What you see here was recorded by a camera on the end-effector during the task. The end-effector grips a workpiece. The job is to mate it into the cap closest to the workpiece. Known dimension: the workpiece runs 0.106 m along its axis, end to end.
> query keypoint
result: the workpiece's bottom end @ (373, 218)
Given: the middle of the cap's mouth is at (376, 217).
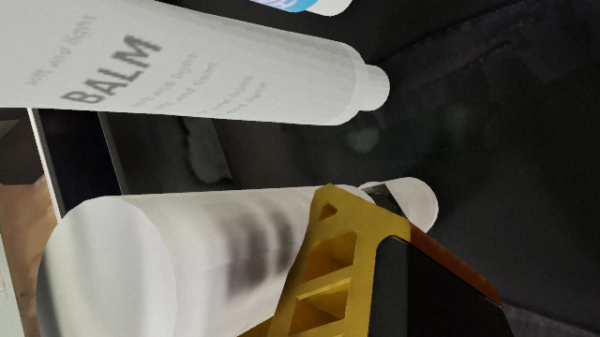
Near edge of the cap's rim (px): (401, 210)
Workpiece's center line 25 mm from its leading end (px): (340, 228)
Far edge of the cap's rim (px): (353, 223)
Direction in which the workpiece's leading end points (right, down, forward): [0.50, -0.03, 0.86]
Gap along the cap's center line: 1.9 mm
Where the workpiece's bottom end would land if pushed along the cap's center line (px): (376, 217)
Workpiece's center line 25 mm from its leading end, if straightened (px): (329, 230)
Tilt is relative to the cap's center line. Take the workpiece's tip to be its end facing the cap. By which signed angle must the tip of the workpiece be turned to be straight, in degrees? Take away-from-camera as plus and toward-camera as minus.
-9°
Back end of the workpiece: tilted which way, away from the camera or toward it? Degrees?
Toward the camera, 9°
